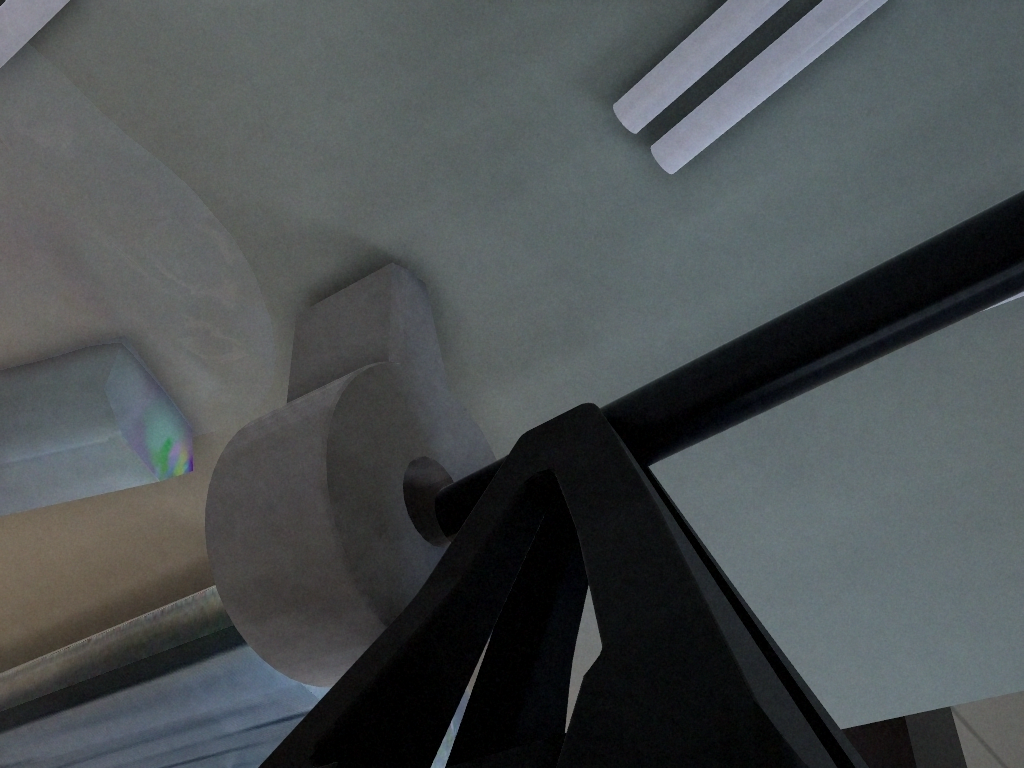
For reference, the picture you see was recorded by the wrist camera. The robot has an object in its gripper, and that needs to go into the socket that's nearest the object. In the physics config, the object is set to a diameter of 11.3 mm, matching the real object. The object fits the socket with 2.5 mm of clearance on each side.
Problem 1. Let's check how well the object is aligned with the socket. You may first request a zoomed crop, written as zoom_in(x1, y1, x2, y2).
zoom_in(330, 380, 700, 750)
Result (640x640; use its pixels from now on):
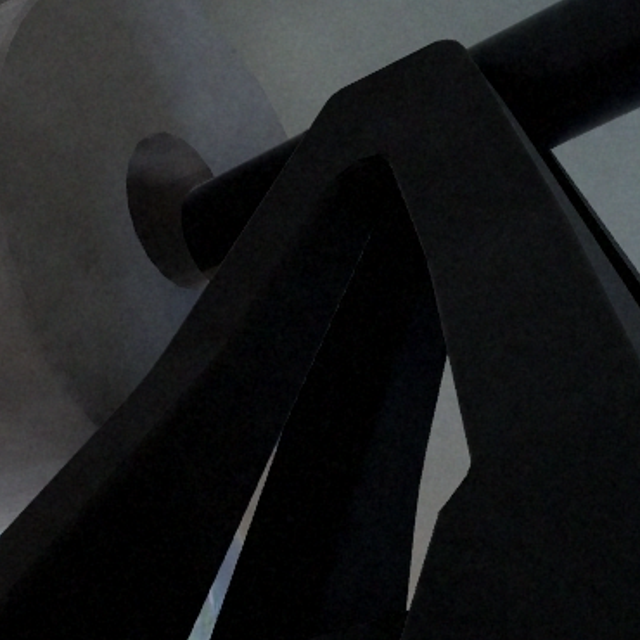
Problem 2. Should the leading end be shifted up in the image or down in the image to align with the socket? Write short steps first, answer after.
Leading end at (218, 239), socket at (179, 209)
Gap along the axis ≈ 3.0 mm
Pushed straight in, it lands at (194, 247)
Its miss has a component of 41.0 px down in the image
Scale that way ≈ 10.08 px/mm
Offset = 41.0 / 10.08 = 4.1 mm
Final answer: Up
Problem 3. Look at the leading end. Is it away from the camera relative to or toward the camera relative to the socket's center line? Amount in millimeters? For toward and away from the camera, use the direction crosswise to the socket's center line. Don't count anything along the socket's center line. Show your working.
Leading end at (218, 239), socket at (179, 209)
Gap along the axis ≈ 3.0 mm
Pushed straight in, it lands at (194, 247)
Its miss has a component of 2.2 px away from the camera
Scale that way ≈ 5.76 px/mm
Offset = 2.2 / 5.76 = 0.4 mm
Final answer: 0.4 mm away
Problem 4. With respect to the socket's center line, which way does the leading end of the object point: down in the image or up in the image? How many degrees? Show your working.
Leading end at (218, 239)
30 mm back along its center line: (474, 114)
If it were straight, that would be at (484, 148)
The difference has a component of 35.7 px up in the image
At about 11.22 px/mm, that's 35.7 / 11.22 = 3.2 mm
Its tail end leans asin(3.2 / 30) = 6° that way, so its leading end points down in the image
Final answer: 6 degrees down
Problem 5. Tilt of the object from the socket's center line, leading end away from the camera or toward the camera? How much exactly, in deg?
1 degree toward
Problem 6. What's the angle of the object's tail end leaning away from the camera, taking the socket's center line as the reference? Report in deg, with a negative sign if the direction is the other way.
+1
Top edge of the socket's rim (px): (154, 132)
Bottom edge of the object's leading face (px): (242, 293)
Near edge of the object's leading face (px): (188, 250)
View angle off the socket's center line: 55 degrees
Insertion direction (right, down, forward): [-0.82, 0.34, 0.45]
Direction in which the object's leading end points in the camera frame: [-0.79, 0.44, 0.42]
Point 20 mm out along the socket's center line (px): (346, 149)
